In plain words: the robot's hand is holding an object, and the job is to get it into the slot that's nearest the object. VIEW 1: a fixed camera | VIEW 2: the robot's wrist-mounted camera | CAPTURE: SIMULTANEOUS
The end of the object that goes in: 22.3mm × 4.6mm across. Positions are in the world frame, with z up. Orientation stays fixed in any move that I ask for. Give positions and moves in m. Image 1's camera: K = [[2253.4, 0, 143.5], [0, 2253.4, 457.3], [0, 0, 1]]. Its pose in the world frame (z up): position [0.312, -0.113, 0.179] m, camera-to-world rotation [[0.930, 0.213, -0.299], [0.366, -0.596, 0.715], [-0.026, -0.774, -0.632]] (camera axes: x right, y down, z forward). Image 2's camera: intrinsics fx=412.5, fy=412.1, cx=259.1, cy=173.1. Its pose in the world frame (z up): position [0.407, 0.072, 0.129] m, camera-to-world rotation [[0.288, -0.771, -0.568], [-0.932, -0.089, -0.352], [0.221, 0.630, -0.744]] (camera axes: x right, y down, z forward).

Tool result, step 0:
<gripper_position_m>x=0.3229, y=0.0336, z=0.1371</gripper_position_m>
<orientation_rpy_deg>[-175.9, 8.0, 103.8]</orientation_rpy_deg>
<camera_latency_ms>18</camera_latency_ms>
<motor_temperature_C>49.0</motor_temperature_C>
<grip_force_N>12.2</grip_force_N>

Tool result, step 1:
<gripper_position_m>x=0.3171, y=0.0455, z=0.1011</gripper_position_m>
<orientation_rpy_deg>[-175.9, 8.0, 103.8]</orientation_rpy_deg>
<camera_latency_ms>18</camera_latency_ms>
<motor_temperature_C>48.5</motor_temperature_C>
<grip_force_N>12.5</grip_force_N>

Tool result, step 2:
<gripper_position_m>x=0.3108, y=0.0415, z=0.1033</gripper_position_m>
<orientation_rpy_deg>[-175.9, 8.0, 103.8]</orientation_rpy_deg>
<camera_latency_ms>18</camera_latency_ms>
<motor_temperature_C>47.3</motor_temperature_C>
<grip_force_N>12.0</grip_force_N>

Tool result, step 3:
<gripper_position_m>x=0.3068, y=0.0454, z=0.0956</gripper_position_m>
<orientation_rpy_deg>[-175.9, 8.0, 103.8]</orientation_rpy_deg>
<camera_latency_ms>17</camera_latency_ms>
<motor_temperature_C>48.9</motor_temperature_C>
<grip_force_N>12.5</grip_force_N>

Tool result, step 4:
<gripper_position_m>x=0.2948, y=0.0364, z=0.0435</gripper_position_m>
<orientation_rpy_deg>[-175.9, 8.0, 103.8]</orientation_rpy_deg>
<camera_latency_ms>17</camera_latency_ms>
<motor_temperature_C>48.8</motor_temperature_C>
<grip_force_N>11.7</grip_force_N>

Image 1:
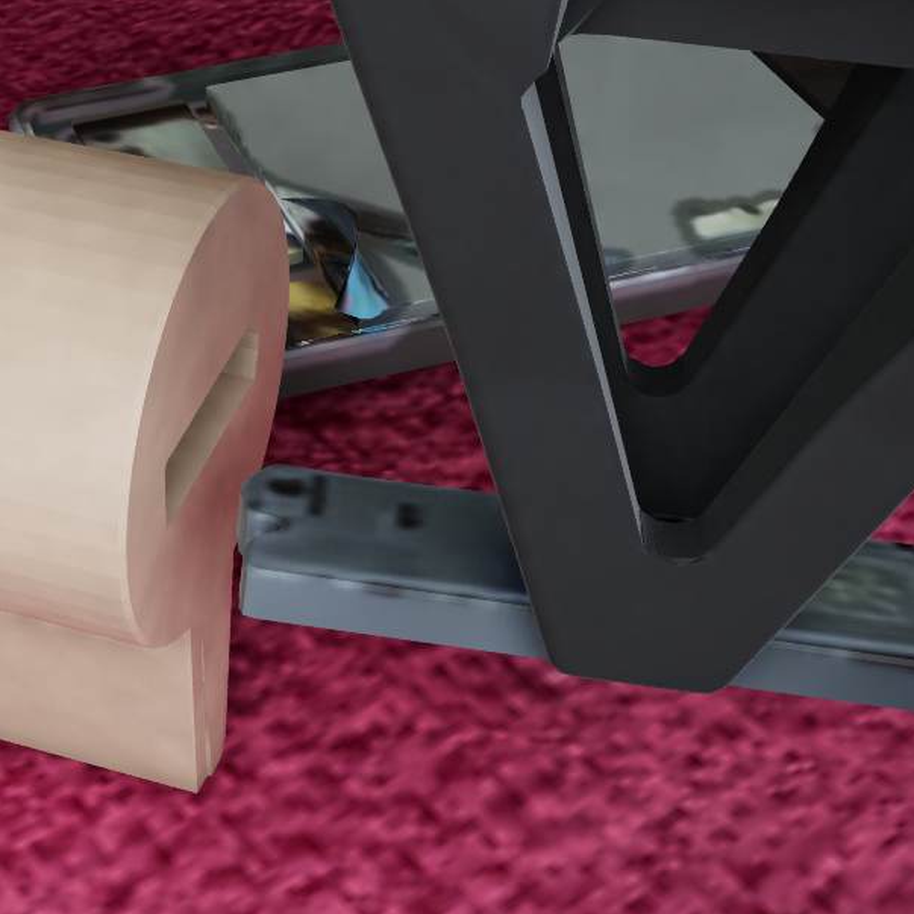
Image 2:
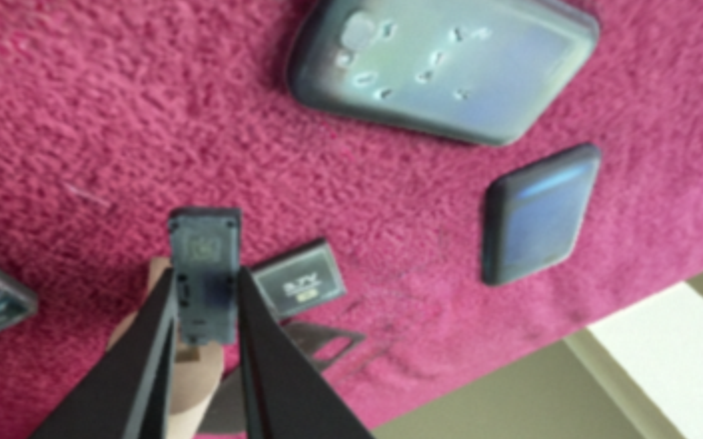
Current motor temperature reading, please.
48.8 C
